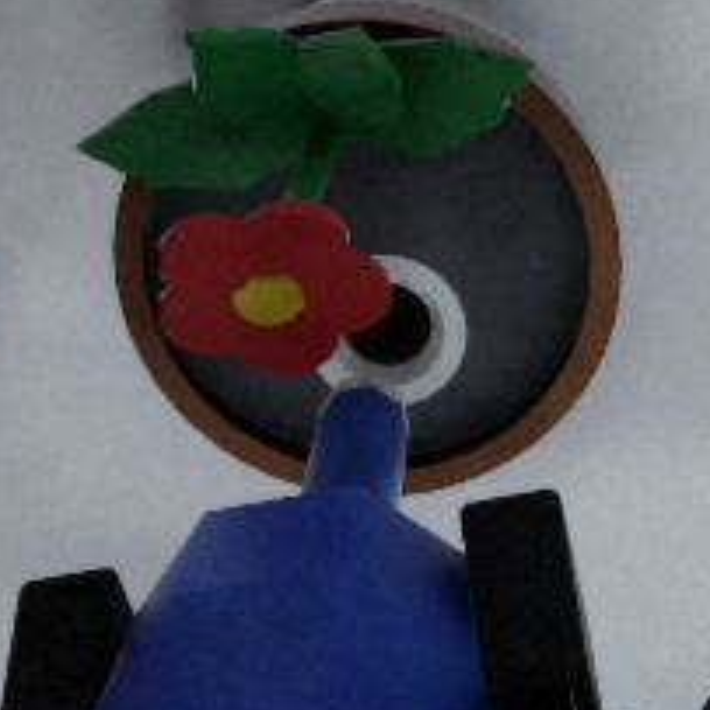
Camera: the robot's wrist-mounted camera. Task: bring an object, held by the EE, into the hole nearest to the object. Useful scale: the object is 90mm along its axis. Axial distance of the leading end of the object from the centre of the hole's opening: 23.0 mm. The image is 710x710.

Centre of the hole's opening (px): (384, 331)
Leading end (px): (366, 407)
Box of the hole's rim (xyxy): [329, 278, 440, 383]
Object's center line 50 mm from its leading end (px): (334, 589)
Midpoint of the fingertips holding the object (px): (307, 627)
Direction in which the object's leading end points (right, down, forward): [0.04, -0.14, 0.99]
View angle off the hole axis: 24 degrees
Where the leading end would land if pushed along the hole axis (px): (383, 330)
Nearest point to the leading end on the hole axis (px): (368, 408)
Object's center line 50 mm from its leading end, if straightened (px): (314, 642)

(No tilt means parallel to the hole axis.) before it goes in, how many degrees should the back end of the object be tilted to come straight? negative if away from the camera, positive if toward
-7°

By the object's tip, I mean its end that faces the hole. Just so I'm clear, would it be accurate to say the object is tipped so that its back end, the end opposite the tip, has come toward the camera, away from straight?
Yes

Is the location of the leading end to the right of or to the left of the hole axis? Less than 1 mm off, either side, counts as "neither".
neither

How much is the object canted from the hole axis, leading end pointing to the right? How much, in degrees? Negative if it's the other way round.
-1

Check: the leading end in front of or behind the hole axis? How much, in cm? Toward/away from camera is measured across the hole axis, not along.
0.00 cm
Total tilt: 7 degrees
